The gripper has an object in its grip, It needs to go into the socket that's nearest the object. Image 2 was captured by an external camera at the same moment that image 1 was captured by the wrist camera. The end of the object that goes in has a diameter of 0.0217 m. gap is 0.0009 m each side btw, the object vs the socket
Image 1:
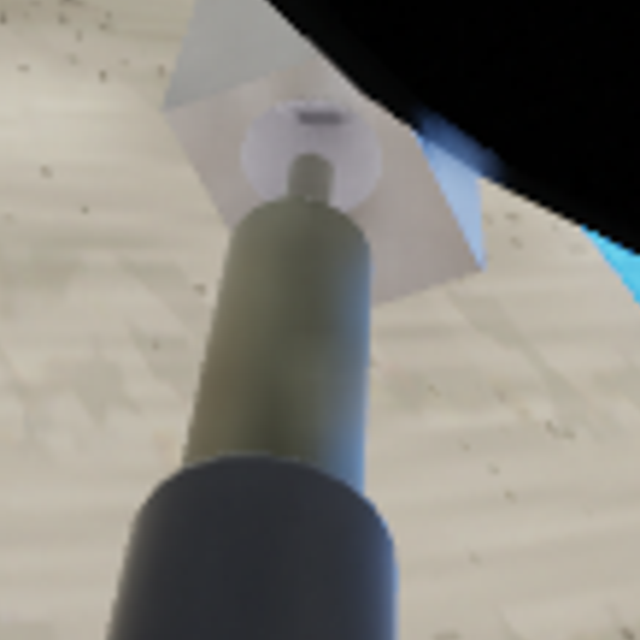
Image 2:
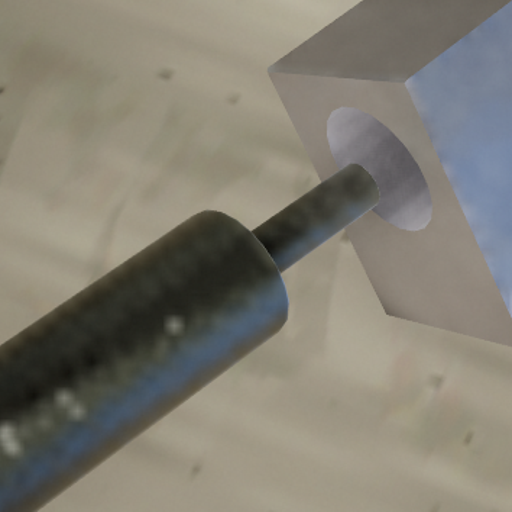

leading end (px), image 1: (311, 172)
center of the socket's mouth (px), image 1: (311, 159)
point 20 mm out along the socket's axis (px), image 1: (303, 227)
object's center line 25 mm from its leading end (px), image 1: (300, 253)
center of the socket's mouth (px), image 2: (378, 169)
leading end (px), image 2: (363, 183)
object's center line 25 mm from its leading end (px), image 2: (246, 266)
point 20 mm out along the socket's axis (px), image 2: (288, 240)
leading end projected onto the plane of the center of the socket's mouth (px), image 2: (379, 171)
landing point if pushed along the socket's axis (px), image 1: (312, 161)

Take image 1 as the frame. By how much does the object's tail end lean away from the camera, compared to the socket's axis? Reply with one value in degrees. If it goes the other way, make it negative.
-3.7

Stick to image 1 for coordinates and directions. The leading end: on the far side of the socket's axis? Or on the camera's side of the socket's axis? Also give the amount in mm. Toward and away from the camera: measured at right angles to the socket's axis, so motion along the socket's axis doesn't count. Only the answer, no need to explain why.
0.3 mm to the far side
